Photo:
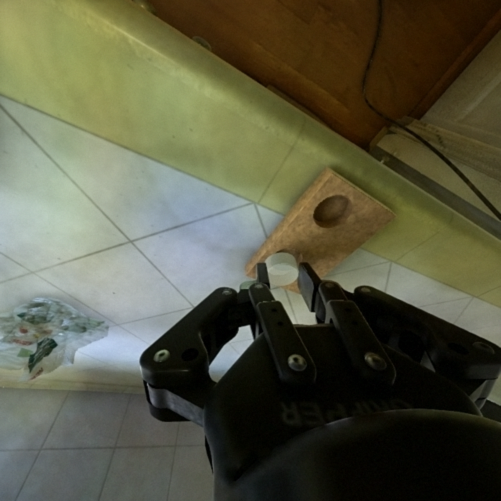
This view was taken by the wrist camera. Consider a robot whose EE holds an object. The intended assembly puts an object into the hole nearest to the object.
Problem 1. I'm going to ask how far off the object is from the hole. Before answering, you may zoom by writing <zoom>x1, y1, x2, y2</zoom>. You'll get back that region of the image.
<zoom>230, 220, 330, 320</zoom>
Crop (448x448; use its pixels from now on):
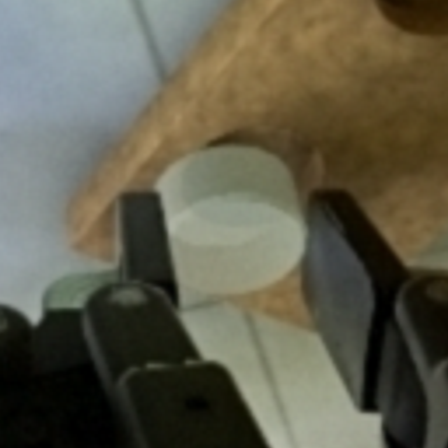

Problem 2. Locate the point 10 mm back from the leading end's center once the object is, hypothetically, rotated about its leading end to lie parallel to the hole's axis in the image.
(231, 238)

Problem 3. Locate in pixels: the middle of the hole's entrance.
(252, 179)

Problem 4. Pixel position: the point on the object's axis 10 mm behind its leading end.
(230, 238)

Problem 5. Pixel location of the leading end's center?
(223, 198)

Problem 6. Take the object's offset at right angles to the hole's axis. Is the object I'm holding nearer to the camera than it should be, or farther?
It's nearer than it should be.

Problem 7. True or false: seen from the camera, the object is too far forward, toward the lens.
True

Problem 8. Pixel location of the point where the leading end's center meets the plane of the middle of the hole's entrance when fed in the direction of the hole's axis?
(218, 176)

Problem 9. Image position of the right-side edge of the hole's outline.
(323, 164)

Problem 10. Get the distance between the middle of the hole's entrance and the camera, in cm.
18.3 cm

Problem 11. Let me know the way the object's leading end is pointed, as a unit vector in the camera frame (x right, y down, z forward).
[-0.03, -0.66, 0.75]

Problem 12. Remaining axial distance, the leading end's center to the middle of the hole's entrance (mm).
6 mm

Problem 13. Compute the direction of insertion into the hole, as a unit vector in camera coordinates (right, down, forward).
[-0.04, -0.68, 0.73]
